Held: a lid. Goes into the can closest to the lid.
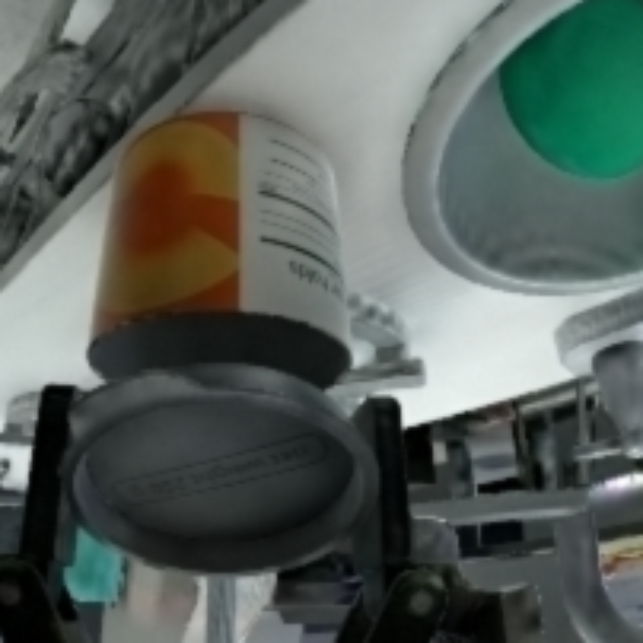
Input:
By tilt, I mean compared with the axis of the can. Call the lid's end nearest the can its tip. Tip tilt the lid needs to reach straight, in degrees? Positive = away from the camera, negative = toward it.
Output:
-27°
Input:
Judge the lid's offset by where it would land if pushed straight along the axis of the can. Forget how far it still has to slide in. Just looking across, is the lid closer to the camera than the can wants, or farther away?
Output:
closer
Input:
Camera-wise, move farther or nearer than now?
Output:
Farther
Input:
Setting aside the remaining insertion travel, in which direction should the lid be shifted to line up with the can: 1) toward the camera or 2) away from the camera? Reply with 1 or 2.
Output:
2
